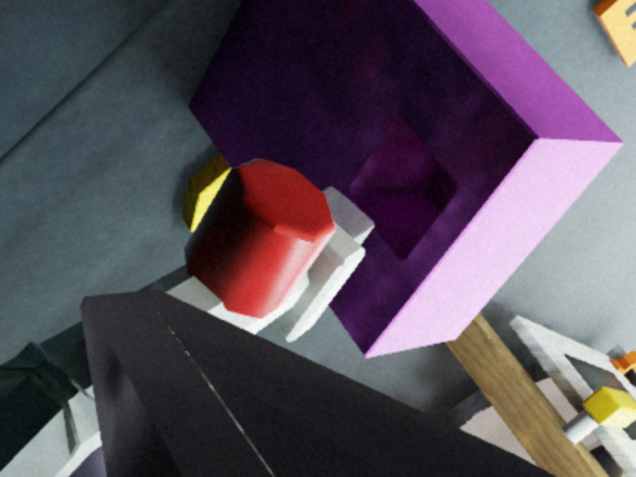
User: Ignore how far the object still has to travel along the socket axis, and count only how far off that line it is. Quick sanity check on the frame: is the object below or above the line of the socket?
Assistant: Below

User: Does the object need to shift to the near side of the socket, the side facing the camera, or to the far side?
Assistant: far

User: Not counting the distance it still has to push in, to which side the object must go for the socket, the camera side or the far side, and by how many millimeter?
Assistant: To the far side, 5 mm.

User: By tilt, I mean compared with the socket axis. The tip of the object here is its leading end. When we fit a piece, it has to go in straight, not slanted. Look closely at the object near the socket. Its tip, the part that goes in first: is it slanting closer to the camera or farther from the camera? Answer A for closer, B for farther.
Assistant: B

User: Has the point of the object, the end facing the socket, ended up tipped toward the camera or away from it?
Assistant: Away from it

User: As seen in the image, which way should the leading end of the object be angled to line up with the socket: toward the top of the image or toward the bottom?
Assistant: bottom

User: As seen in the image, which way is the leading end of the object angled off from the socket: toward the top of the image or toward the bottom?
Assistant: top
